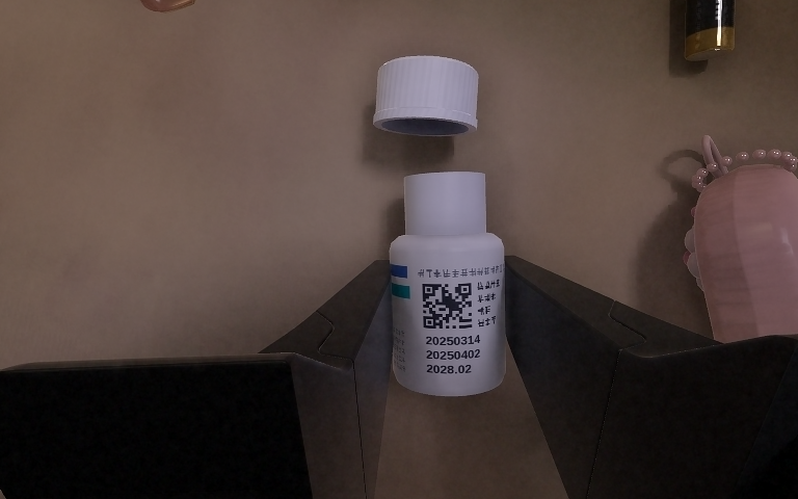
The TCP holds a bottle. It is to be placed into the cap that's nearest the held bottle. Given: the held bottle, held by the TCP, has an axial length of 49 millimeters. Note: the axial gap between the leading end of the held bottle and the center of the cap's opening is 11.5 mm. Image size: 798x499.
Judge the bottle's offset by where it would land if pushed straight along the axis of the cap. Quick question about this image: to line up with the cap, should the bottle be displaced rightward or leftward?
It should be displaced leftward.
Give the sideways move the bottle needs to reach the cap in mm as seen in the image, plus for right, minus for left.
-5.4 mm
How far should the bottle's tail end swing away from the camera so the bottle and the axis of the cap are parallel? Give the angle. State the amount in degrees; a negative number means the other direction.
1
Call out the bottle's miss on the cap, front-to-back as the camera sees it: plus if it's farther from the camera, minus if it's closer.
-3.1 mm
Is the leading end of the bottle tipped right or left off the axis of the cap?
left
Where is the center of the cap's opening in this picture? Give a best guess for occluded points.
[424, 127]
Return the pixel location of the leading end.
[444, 176]
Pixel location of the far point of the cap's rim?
[425, 134]
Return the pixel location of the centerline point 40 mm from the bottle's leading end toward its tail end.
[448, 343]
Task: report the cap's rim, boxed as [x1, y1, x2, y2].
[380, 118, 468, 135]
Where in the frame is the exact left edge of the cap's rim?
[380, 125]
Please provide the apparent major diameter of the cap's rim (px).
88 px
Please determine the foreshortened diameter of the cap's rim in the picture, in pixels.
16 px
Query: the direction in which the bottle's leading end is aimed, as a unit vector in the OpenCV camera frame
[-0.03, -1.00, -0.07]
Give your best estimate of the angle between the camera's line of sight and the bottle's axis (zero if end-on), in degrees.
85 deg
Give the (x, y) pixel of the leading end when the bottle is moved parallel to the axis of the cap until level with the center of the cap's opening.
[447, 126]
